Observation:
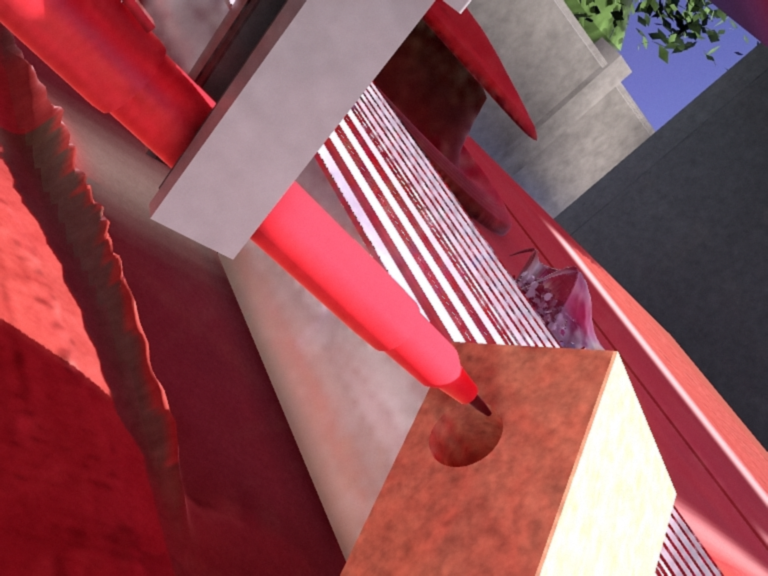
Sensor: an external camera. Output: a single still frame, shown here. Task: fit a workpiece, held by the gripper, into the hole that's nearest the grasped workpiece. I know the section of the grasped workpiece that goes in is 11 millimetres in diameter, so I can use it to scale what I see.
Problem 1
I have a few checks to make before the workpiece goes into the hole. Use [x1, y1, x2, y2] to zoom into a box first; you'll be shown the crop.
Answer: [410, 190, 690, 470]
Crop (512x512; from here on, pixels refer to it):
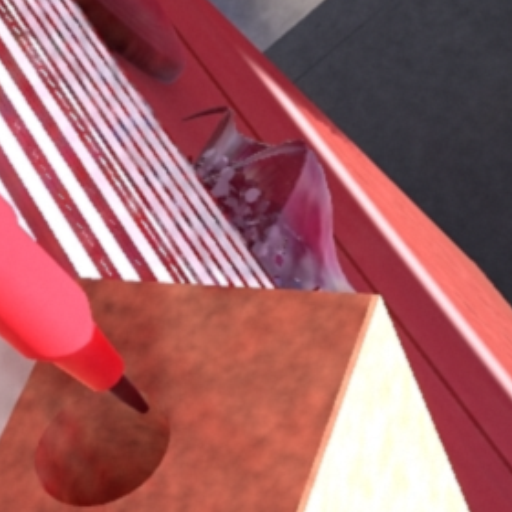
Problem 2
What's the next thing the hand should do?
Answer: Swing the workpiece's rear end 12 degrees right, pivoting on its leading end. Move the workpiece 6 mm left. Then slide it straight in.
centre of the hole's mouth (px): [101, 445]
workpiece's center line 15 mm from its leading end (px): [68, 337]
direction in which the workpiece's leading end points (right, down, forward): [0.59, 0.57, 0.57]
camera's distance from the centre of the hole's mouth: 18.5 cm
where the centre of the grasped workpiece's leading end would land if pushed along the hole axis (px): [151, 418]
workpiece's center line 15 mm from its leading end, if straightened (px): [95, 321]
